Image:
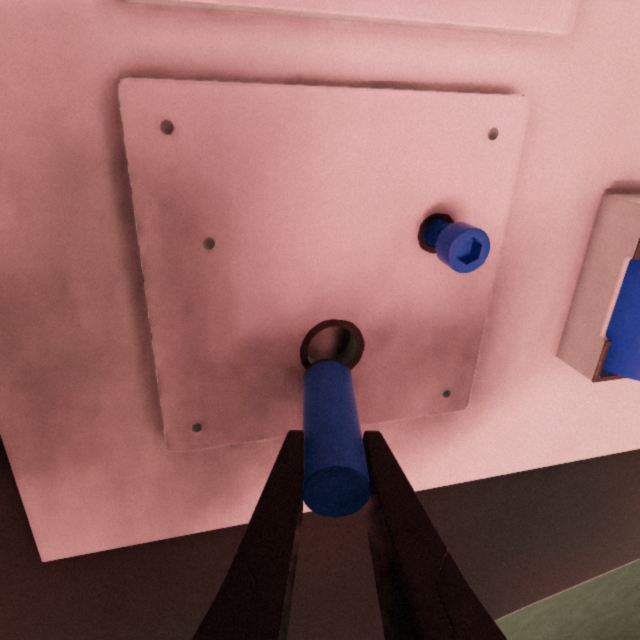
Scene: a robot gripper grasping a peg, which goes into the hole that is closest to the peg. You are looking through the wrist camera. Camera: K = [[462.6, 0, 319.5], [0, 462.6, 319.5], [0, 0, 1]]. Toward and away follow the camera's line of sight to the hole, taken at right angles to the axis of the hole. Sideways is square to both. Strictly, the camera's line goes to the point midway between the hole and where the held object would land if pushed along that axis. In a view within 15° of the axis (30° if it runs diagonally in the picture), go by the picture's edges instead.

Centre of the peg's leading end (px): [327, 378]
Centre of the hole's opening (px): [332, 350]
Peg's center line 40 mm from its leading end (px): [333, 464]
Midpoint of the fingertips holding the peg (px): [327, 440]
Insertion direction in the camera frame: [-0.26, -0.42, 0.87]
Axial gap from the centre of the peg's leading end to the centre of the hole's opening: 3.1 mm
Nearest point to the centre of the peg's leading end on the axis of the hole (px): [335, 354]
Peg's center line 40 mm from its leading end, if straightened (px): [371, 462]
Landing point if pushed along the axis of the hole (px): [325, 373]

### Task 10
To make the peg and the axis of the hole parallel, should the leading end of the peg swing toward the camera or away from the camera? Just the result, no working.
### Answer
Toward

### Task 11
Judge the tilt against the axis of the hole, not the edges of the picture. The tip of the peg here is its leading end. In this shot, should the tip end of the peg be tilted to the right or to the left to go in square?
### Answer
It should be tilted to the left.

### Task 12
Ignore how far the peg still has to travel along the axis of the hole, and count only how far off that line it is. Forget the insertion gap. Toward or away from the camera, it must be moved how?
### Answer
Toward the camera

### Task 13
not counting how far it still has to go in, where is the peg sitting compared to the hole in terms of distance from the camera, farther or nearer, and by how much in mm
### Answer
farther, 6.8 mm
